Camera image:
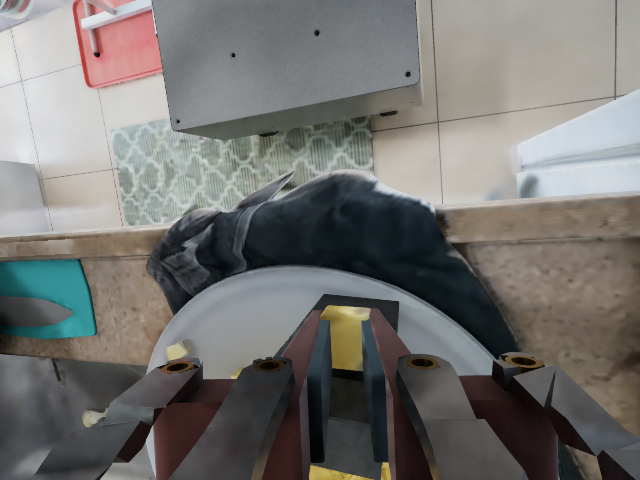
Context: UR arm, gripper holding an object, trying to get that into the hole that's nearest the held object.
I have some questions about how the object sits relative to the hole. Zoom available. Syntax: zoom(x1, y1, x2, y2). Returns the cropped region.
zoom(260, 300, 420, 460)
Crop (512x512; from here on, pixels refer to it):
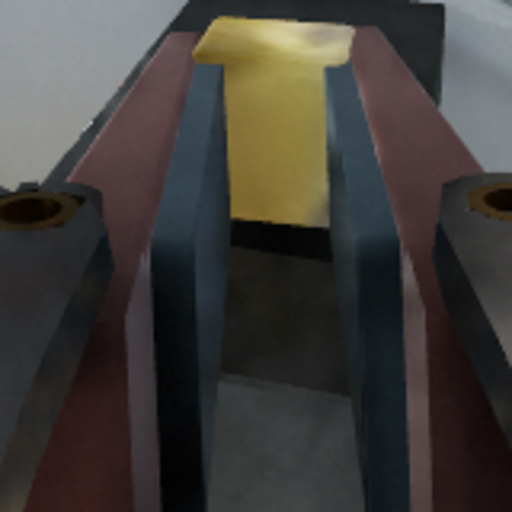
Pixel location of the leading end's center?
(276, 197)
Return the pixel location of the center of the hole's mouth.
(276, 214)
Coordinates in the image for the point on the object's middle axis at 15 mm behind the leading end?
(275, 75)
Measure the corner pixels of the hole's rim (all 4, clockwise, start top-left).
(210, 169), (370, 193), (354, 266), (175, 237)
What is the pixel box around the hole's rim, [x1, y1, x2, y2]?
[175, 169, 370, 266]
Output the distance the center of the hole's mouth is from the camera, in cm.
15.2 cm
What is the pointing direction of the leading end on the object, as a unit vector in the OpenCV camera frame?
[0.02, 0.99, 0.14]
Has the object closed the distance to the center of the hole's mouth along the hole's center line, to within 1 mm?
no
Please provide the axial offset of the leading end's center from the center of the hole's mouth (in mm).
8 mm
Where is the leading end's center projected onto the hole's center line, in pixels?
(278, 152)
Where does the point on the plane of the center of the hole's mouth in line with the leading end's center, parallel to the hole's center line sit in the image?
(274, 263)
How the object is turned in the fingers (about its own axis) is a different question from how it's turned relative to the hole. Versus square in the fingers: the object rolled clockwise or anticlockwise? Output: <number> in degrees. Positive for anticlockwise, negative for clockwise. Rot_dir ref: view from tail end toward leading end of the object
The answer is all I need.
-10
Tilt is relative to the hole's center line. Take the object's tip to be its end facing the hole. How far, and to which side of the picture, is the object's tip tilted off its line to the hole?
2° to the right
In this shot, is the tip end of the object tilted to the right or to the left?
It's tilted to the right.
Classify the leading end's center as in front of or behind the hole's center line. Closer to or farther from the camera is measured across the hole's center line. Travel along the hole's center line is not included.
in front
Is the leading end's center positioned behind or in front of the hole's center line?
in front
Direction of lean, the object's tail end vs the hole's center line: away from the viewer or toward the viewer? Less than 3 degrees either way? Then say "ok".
ok
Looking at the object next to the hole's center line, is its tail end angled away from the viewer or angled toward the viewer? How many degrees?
away, 1 degree
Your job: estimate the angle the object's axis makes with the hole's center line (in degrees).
2 degrees
